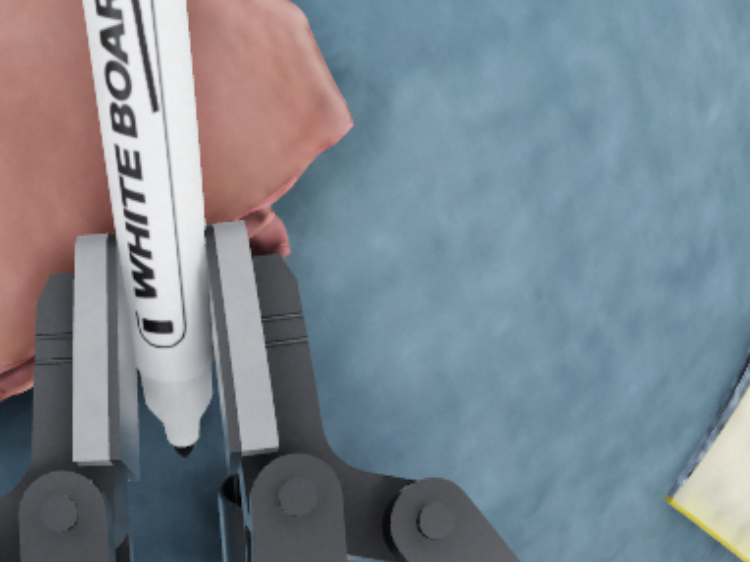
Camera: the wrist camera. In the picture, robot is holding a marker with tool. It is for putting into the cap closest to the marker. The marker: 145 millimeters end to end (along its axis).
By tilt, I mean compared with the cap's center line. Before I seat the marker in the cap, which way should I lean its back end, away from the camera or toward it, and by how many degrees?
Away from the camera, by 14 degrees.

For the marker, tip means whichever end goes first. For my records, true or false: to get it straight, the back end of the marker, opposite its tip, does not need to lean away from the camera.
False

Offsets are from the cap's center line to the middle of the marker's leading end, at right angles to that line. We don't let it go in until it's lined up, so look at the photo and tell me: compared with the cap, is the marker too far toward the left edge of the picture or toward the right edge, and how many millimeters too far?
Toward the left edge, 13.5 mm

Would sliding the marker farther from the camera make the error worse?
No

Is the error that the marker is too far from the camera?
No

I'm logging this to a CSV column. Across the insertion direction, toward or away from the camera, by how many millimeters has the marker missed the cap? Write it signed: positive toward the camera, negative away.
3.0
